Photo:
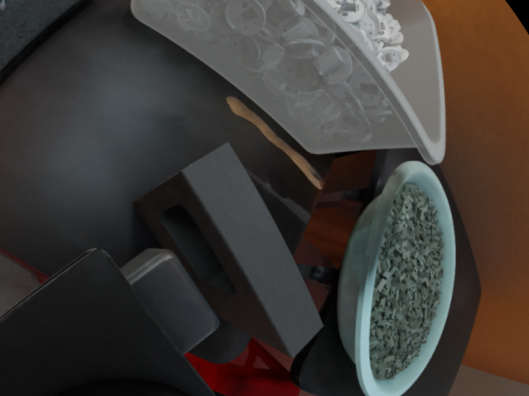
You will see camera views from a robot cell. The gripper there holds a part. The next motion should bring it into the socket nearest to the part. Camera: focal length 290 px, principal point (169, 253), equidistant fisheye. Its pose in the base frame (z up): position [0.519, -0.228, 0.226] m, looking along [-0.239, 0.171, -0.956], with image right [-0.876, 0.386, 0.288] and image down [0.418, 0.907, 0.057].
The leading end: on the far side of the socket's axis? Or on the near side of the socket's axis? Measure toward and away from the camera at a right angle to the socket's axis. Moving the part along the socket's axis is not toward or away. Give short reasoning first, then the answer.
Leading end at (184, 282), socket at (194, 250)
Gap along the axis ≈ 13.9 mm
Pushed straight in, it lands at (202, 268)
Its miss has a component of 5.0 px to the far side
Scale that way ≈ 0.45 px/mm
Offset = 5.0 / 0.45 = 11.1 mm
Final answer: Far side

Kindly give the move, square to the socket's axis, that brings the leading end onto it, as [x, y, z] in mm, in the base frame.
[2.8, -14.1, 7.1]

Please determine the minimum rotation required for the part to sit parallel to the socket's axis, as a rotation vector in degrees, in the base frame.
[0, 0, 0]

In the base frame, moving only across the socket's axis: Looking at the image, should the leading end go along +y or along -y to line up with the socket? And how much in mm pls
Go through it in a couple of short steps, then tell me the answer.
Move toward the bottom of the picture ≈ -11.6 mm, along [-0.18, 0.94, 0.30]
Move to the far side ≈ -11.0 mm, along [-0.06, 0.29, -0.96]
y: -11.6 × 0.94 + -11.0 × 0.29 = -14.1 mm
Final answer: -y, 14.1 mm

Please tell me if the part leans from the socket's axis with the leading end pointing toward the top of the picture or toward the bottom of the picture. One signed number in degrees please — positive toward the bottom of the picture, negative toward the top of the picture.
0

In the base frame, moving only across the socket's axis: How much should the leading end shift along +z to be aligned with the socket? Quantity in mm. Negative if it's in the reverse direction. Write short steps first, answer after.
Move toward the bottom of the picture ≈ -11.6 mm, along [-0.18, 0.94, 0.30]
Move to the far side ≈ -11.0 mm, along [-0.06, 0.29, -0.96]
z: -11.6 × 0.3 + -11.0 × -0.96 = 7.1 mm
Final answer: 7.1
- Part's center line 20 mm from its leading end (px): (157, 303)
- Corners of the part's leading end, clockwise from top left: (149, 245), (172, 247), (225, 326), (192, 307)
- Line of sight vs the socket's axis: 74 deg
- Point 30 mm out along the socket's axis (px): (151, 282)
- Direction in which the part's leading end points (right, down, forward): [0.78, -0.59, 0.21]
